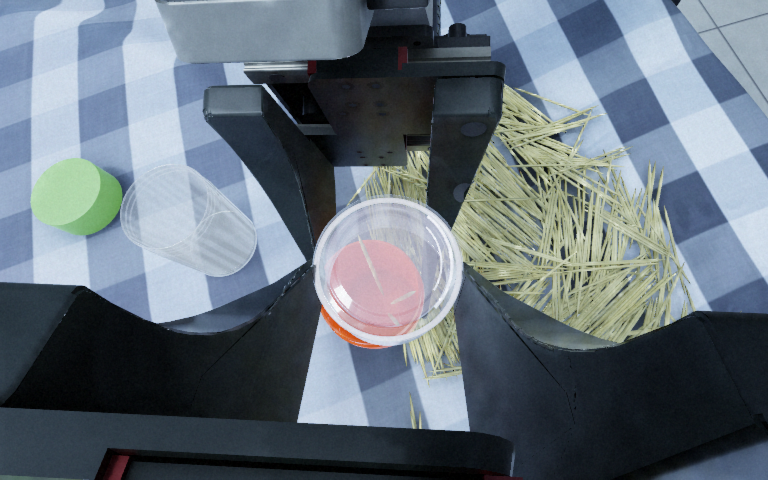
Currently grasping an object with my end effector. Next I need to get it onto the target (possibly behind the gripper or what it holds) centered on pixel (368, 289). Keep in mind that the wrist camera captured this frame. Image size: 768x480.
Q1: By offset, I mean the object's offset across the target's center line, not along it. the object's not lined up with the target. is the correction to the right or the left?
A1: to the left
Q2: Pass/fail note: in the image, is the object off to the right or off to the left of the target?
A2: Off to the right
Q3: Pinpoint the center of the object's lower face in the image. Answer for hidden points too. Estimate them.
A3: (388, 282)
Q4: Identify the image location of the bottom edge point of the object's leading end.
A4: (388, 345)
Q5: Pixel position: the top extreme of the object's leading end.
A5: (387, 225)
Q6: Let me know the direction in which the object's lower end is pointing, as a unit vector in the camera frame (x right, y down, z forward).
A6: [0.01, 0.30, 0.95]
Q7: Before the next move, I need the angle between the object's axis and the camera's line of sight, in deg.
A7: 12°
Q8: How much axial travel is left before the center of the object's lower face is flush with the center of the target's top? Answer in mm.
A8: Unclear when looking along the axis: probably 7 to 26 mm. A side view would settle it.
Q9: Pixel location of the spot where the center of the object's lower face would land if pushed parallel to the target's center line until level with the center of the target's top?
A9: (390, 288)
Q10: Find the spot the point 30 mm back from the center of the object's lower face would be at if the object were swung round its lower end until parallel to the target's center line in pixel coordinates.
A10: (379, 264)
